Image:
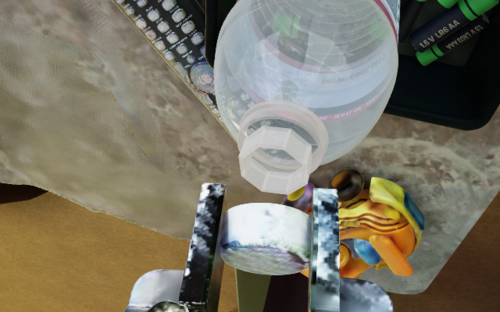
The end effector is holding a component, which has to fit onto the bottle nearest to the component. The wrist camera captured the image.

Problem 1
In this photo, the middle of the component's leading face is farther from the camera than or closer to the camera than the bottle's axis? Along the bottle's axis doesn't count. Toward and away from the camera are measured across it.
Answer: Farther
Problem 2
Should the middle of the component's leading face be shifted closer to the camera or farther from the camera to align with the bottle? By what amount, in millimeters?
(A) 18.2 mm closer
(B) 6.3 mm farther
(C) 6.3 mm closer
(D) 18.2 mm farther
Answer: C
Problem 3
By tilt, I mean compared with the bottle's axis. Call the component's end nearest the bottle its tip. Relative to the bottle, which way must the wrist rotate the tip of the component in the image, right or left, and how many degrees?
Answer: Right, 9.9 degrees
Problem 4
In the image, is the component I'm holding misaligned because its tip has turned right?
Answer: No
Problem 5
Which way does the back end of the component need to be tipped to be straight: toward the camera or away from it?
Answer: The back end needs to be tipped toward the camera.
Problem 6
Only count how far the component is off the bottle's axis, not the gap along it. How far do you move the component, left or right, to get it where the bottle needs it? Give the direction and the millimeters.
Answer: 3.0 mm left
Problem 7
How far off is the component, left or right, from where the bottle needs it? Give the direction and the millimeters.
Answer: 3.0 mm right
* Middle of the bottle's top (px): (273, 170)
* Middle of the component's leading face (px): (268, 223)
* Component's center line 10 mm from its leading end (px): (265, 257)
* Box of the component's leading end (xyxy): [221, 202, 316, 242]
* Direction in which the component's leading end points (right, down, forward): [0.10, -0.85, 0.52]
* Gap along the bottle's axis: 14.3 mm
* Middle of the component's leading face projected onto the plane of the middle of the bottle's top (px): (279, 186)
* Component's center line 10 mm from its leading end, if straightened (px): (260, 252)
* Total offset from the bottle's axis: 6.9 mm
